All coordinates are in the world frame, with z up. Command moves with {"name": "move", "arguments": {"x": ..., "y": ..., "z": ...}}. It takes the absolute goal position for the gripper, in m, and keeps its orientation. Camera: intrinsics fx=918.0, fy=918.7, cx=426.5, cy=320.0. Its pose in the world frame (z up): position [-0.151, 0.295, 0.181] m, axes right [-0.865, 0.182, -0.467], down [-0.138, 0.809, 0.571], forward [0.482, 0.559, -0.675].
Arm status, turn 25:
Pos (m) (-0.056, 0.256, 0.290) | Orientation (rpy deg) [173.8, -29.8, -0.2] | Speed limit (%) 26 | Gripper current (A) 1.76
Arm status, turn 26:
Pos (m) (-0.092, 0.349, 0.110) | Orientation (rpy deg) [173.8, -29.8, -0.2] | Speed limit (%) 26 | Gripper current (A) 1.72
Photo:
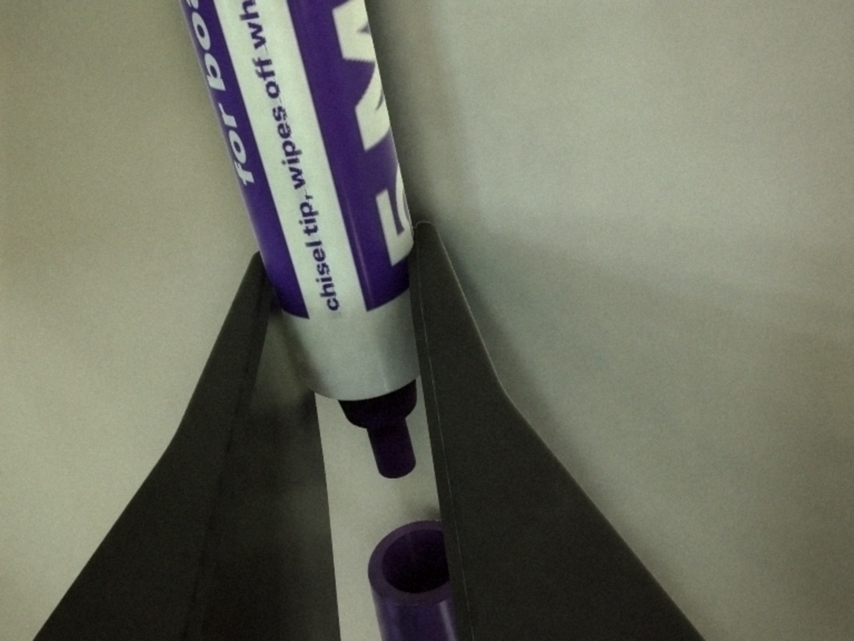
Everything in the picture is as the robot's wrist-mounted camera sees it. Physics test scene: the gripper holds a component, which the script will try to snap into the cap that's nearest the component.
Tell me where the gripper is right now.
(-0.092, 0.349, 0.110)
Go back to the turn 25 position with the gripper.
{"name": "move", "arguments": {"x": -0.056, "y": 0.256, "z": 0.290}}
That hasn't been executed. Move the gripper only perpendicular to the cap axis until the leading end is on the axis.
{"name": "move", "arguments": {"x": -0.092, "y": 0.349, "z": 0.110}}
